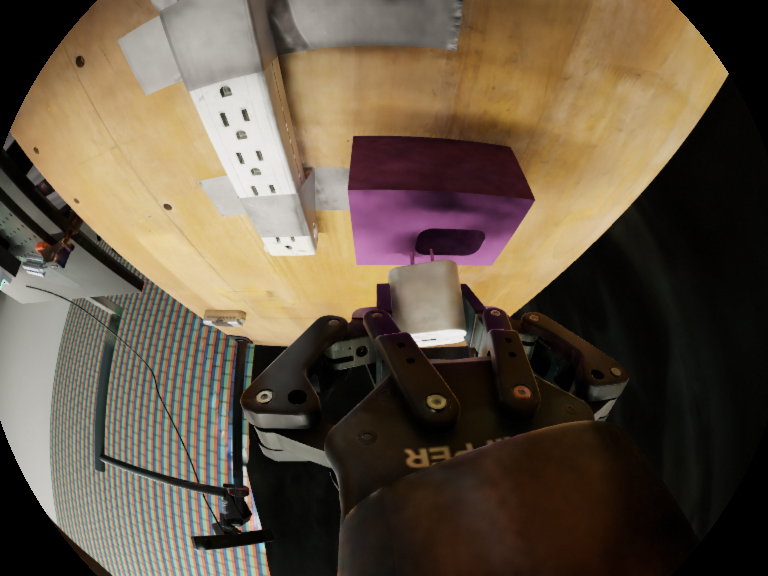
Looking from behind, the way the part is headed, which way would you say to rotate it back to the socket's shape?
Clockwise.

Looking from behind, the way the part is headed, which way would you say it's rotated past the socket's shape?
Counterclockwise.

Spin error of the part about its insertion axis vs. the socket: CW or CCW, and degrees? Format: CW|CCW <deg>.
CCW 19

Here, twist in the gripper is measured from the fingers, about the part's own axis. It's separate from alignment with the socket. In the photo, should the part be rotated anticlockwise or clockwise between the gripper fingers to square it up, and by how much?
It should be rotated 20° clockwise between the fingers.

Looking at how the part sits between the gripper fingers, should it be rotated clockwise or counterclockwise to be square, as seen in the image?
Clockwise

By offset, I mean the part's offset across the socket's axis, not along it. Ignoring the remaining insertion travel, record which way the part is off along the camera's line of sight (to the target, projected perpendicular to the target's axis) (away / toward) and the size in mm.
Toward, 6 mm

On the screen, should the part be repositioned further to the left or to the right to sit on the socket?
It should be repositioned further to the right.

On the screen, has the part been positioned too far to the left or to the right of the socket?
It has been positioned too far to the left.
